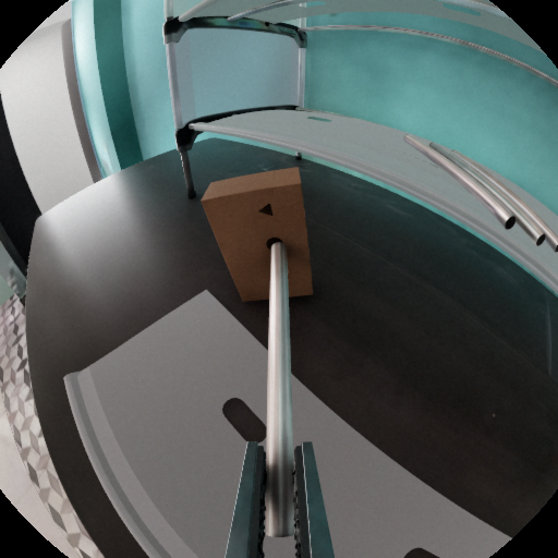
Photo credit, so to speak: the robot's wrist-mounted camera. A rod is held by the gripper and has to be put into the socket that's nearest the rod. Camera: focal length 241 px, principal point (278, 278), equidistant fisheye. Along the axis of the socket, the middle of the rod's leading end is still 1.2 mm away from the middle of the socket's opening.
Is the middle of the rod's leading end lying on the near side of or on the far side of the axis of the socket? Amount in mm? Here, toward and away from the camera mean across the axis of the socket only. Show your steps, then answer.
Leading end at (278, 248), socket at (274, 244)
Gap along the axis ≈ 1.2 mm
Pushed straight in, it lands at (278, 247)
Its miss has a component of 2.9 px to the far side
Scale that way ≈ 1.04 px/mm
Offset = 2.9 / 1.04 = 2.8 mm
So: 2.8 mm to the far side
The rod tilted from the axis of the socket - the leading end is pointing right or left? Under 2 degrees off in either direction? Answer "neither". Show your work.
Leading end at (278, 248)
50 mm back along its center line: (279, 300)
If it were straight, that would be at (278, 301)
The difference has a component of 0.6 px right
At about 1.66 px/mm, that's 0.6 / 1.66 = 0.4 mm
Its back end leans asin(0.4 / 50) = 0° that way
So: neither
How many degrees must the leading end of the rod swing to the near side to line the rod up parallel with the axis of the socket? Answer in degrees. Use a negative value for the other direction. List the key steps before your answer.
Leading end at (278, 248)
50 mm back along its center line: (279, 300)
If it were straight, that would be at (278, 301)
The difference has a component of 0.9 px to the near side
At about 1.02 px/mm, that's 0.9 / 1.02 = 0.9 mm
Its back end leans asin(0.9 / 50) = 1° that way, so its leading end points to the far side
So: 1
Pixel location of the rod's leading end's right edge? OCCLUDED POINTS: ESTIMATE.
(286, 248)
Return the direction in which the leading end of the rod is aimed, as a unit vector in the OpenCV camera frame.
[0.00, -0.72, 0.70]
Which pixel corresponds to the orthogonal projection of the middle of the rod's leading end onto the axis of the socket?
(274, 245)
